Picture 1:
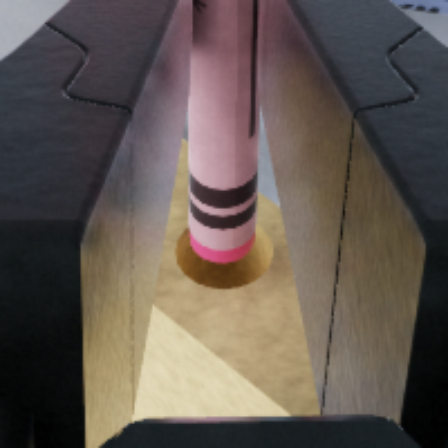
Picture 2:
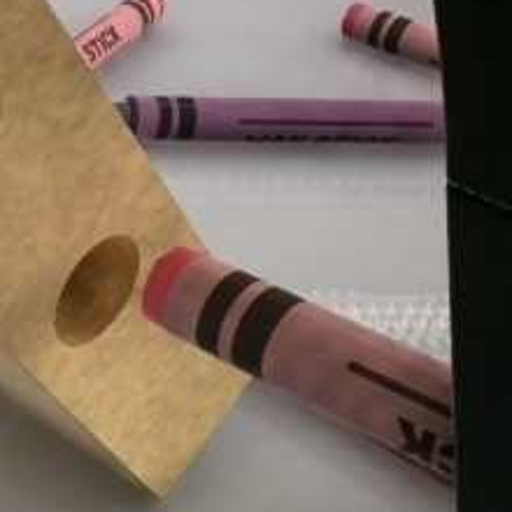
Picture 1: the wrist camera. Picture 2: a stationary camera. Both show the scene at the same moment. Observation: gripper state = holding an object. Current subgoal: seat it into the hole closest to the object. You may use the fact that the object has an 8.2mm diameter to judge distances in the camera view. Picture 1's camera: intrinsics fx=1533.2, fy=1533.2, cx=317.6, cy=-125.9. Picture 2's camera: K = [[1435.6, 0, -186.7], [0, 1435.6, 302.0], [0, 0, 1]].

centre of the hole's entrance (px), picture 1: (224,251)
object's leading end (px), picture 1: (222,239)
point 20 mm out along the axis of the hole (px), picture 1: (226,137)
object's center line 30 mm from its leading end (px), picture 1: (224,65)
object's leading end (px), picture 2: (164,282)
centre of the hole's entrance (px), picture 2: (97,291)
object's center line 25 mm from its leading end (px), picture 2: (402,397)
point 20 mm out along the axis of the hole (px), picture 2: (263,388)
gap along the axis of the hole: 0.71 cm
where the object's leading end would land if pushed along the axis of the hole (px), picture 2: (108,251)
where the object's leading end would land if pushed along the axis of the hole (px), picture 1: (221,278)
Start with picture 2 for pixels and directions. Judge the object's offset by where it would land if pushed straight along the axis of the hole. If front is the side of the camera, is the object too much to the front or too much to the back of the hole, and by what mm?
Too much to the front, 2.3 mm.
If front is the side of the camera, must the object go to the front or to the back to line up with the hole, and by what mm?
To the back, 2.3 mm.
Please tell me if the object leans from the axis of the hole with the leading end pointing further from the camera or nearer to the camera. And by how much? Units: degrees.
further, 1°
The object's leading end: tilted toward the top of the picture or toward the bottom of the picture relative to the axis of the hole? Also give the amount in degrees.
down, 3°
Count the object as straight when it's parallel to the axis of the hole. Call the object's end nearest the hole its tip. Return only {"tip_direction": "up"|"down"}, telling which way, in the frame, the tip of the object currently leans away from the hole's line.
{"tip_direction": "down"}
